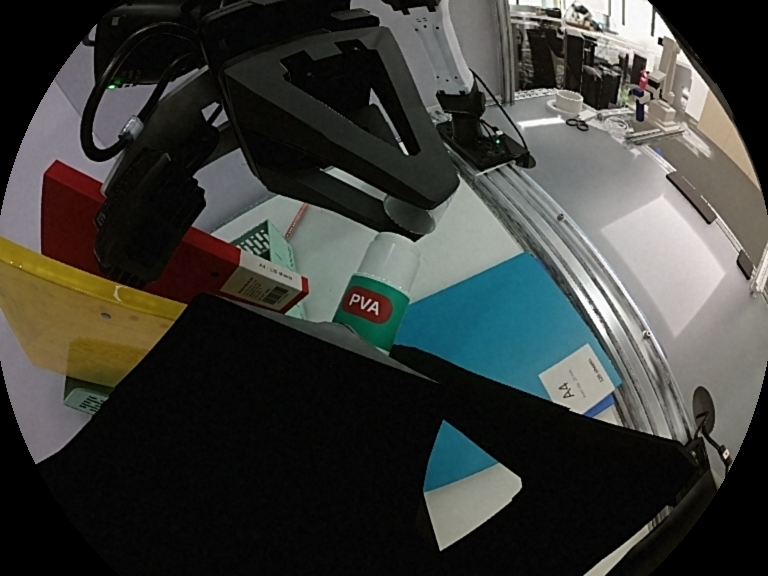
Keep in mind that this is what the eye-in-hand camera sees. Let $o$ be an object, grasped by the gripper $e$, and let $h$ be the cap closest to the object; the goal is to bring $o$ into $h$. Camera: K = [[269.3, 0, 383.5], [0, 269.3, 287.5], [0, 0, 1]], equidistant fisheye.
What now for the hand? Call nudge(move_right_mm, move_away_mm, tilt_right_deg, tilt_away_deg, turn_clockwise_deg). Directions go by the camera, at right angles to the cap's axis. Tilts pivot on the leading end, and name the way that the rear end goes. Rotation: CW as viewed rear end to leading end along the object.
nudge(-2.3, -1.9, -9, -3, 0)
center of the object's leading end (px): [398, 243]
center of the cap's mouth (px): [408, 215]
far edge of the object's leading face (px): [393, 251]
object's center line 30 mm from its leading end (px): [363, 331]
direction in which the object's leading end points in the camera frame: [0.37, -0.90, 0.22]
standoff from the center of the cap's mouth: 10 mm
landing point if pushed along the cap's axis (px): [412, 221]
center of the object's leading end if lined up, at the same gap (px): [394, 237]
